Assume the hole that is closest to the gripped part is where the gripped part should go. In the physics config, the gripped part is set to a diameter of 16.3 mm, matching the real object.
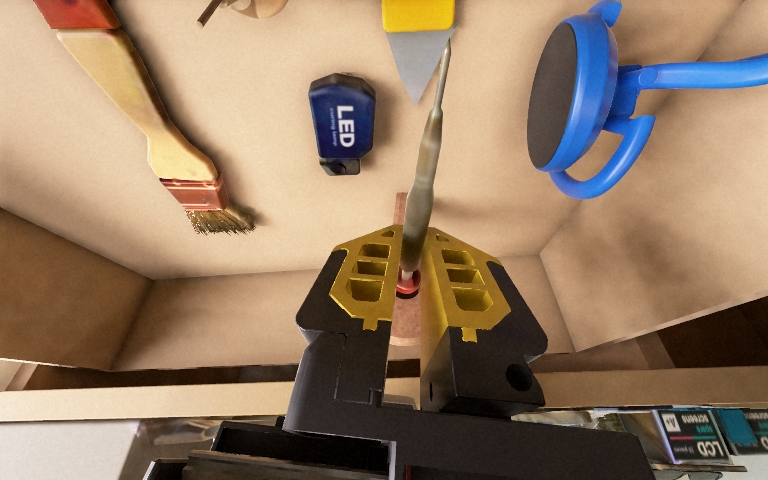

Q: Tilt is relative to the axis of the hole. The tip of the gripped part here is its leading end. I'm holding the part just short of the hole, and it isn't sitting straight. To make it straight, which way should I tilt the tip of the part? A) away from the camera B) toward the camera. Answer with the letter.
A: A
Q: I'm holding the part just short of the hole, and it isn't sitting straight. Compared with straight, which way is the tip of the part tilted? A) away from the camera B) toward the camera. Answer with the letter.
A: B
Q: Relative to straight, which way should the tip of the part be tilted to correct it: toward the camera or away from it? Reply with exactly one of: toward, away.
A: away
